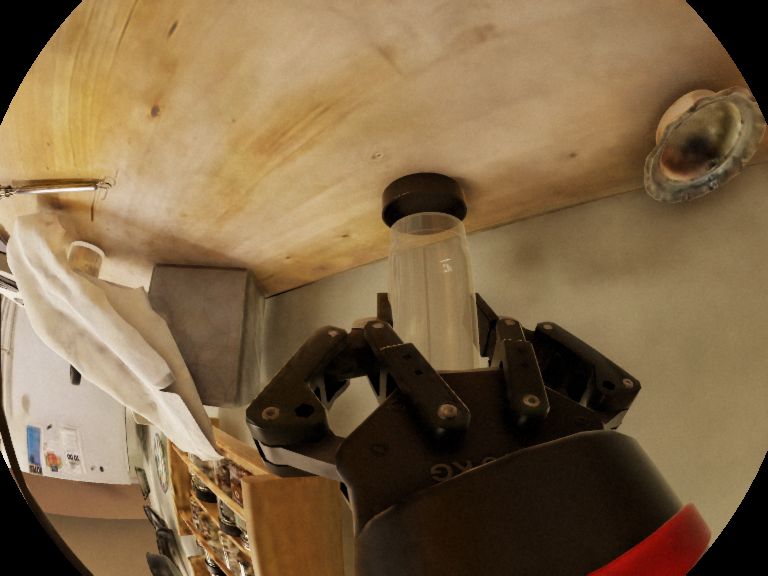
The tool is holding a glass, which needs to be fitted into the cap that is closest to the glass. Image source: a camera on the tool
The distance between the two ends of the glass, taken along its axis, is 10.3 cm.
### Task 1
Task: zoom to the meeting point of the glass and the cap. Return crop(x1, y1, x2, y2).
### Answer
crop(280, 100, 570, 390)
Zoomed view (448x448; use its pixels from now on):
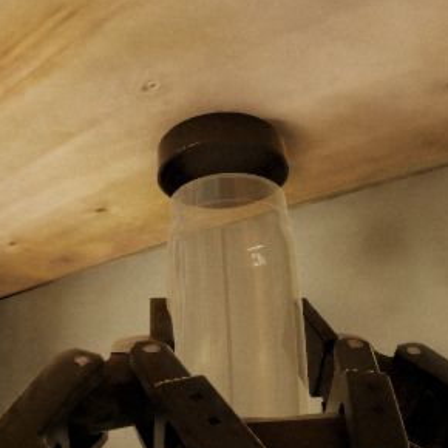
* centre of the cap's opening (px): (223, 178)
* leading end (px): (227, 203)
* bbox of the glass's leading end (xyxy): [169, 172, 284, 227]
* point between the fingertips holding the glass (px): (226, 319)
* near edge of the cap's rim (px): (219, 141)
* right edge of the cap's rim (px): (286, 173)
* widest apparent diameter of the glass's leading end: 116 px
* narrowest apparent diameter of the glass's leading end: 55 px
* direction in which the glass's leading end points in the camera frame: [-0.01, -0.96, 0.30]
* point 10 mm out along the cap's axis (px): (225, 201)
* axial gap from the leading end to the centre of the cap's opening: 7.7 mm
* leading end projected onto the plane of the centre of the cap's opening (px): (225, 186)
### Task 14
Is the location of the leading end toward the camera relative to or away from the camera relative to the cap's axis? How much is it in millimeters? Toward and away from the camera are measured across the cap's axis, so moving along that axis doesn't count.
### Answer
away, 6.1 mm
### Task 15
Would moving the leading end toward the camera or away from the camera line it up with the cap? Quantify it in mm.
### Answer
toward, 6.1 mm
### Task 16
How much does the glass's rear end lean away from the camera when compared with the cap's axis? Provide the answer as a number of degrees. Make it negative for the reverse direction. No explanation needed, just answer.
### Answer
0
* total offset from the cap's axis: 6.1 mm
